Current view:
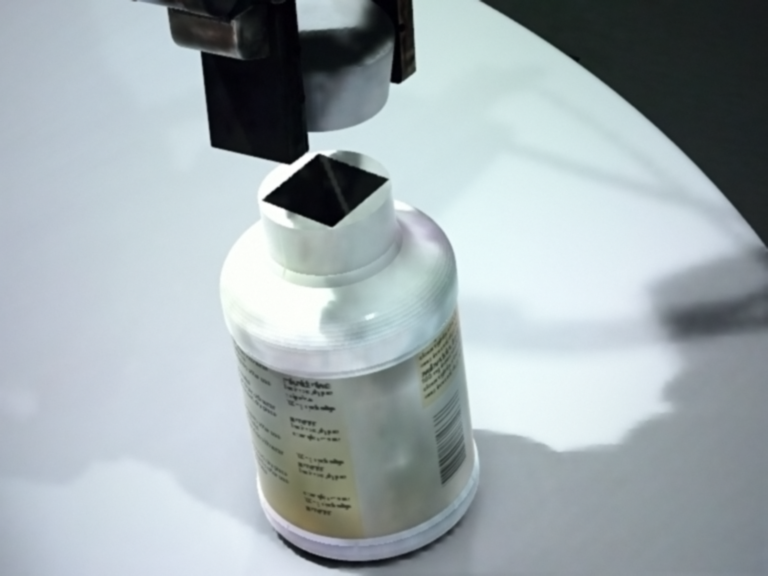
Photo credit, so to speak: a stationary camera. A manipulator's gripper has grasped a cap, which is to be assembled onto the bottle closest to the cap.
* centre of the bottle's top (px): (324, 189)
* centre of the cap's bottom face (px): (300, 84)
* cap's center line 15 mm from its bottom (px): (305, 25)
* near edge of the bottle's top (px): (330, 229)
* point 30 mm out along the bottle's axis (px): (307, 79)
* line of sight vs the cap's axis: 59 degrees
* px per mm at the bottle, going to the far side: 2.5
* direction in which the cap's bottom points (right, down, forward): [-0.09, 0.80, 0.59]
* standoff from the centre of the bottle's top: 29 mm
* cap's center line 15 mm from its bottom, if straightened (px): (291, 26)
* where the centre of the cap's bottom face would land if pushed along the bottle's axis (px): (317, 190)
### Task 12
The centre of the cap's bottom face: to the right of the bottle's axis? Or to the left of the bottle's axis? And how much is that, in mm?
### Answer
left, 2 mm
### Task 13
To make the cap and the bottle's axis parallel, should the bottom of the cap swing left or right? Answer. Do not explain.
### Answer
right
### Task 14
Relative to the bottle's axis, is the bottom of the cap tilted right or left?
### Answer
left
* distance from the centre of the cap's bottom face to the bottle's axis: 2 mm
